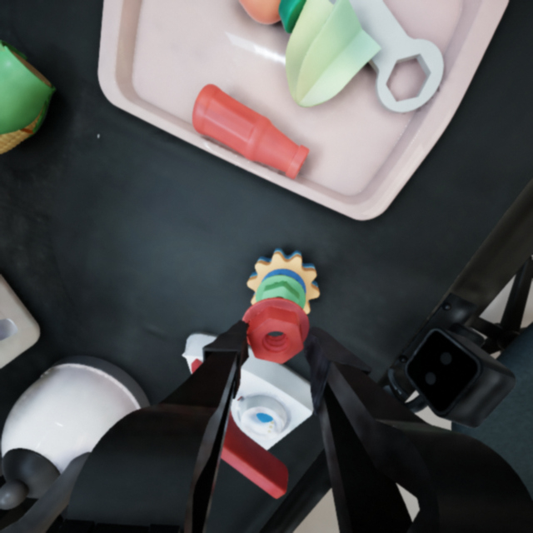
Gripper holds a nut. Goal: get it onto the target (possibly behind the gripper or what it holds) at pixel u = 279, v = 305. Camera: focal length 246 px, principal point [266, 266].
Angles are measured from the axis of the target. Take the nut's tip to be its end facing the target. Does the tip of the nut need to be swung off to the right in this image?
Yes.
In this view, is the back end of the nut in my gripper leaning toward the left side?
No
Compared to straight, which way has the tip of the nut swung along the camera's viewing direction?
Toward the camera
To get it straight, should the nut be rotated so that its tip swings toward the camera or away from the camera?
Away from the camera
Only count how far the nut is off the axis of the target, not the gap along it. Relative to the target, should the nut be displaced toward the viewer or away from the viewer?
Away from the viewer
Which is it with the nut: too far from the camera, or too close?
Too close to the camera, 4 mm.
